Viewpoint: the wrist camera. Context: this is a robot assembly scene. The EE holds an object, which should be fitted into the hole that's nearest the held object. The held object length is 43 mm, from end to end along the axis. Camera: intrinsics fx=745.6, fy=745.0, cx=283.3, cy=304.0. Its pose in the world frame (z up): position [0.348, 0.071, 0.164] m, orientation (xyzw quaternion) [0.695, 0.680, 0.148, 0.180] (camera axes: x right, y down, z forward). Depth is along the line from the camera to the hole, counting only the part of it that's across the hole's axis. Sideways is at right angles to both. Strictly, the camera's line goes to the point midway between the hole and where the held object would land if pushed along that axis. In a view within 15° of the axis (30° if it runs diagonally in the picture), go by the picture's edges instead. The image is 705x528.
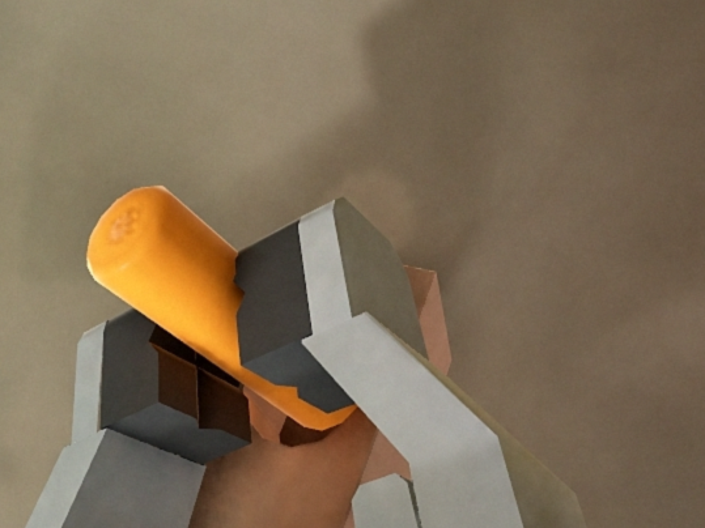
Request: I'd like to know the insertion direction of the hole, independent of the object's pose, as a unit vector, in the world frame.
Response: [0.82, 0.22, -0.54]

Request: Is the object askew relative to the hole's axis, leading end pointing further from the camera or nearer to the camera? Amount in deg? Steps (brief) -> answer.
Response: Leading end at [333, 393]
30 mm back along its center line: [199, 287]
If it were straight, that would be at [278, 291]
The difference has a component of 53.7 px further from the camera
At about 6.88 px/mm, that's 53.7 / 6.88 = 7.8 mm
Its back end leans asin(7.8 / 30) = 15° that way, so its leading end points nearer to the camera
So: 15 degrees nearer

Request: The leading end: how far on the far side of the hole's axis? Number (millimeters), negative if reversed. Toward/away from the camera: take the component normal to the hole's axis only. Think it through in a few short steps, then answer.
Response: Leading end at [333, 393], hole at [298, 390]
Gap along the axis ≈ 2.5 mm
Pushed straight in, it lands at [336, 399]
Its miss has a component of 27.6 px nearer to the camera
Scale that way ≈ 5.97 px/mm
Offset = 27.6 / 5.97 = 4.6 mm
So: -4.6

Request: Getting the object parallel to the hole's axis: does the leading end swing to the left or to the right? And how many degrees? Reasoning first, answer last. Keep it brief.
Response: Leading end at [333, 393]
30 mm back along its center line: [199, 287]
If it were straight, that would be at [278, 291]
The difference has a component of 67.2 px to the left
At about 8.52 px/mm, that's 67.2 / 8.52 = 7.9 mm
Its back end leans asin(7.9 / 30) = 15° that way, so its leading end points to the right
So: 15 degrees left

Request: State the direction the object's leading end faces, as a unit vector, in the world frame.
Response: [0.75, 0.55, -0.37]

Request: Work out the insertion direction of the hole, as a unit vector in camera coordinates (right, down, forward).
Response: [0.26, 0.48, 0.83]

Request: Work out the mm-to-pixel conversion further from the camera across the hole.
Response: 5.8

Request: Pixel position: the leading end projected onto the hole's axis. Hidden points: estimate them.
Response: [294, 383]

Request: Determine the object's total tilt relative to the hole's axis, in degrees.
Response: 22
